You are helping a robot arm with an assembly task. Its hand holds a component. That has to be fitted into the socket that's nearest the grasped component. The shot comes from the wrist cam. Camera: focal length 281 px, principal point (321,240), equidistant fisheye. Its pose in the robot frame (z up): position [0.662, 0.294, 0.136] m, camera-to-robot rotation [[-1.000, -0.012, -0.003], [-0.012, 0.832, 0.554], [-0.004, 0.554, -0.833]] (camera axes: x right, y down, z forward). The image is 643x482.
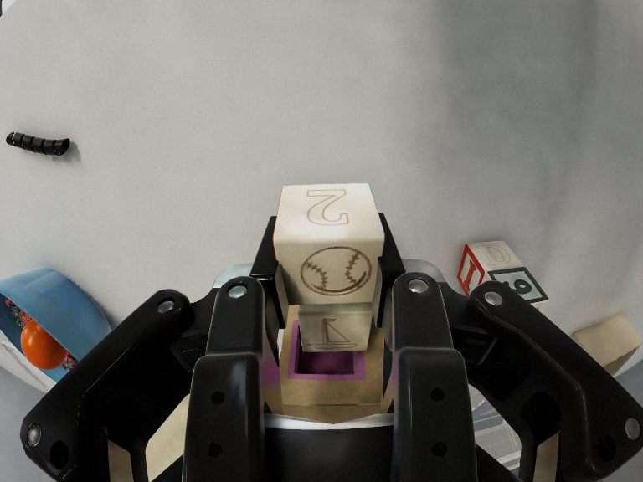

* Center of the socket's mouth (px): (326,348)
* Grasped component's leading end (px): (328,273)
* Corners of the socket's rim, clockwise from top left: (298,324), (355,325), (359,374), (293,373)
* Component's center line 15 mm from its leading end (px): (328,243)
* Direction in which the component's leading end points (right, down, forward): [0.03, 0.76, 0.65]
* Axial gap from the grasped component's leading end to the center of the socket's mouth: 52.3 mm
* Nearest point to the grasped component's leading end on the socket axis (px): (330,269)
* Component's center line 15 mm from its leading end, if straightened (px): (329,239)
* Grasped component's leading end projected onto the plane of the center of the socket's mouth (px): (325,352)

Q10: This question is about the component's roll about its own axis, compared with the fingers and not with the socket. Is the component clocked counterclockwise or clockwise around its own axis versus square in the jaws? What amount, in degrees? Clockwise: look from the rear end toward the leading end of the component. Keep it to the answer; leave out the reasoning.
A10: 1° counterclockwise

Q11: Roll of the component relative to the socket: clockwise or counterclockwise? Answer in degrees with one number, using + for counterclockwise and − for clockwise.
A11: 2

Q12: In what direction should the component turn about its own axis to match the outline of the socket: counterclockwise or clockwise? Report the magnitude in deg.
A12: 2° clockwise

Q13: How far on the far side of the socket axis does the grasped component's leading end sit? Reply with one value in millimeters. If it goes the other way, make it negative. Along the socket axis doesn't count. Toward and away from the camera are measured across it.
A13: -2.4

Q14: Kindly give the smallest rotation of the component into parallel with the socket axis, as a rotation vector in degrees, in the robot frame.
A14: [7, 0, -2]

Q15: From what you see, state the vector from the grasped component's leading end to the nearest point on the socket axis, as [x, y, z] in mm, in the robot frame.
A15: [-0.6, 0.0, -2.4]

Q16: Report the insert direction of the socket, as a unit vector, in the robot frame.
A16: [0.00, 1.00, 0.00]

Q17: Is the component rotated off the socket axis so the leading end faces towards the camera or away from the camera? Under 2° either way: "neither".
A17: Away

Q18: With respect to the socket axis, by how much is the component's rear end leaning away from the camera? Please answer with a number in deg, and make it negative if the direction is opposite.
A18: -7
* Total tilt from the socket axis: 7°
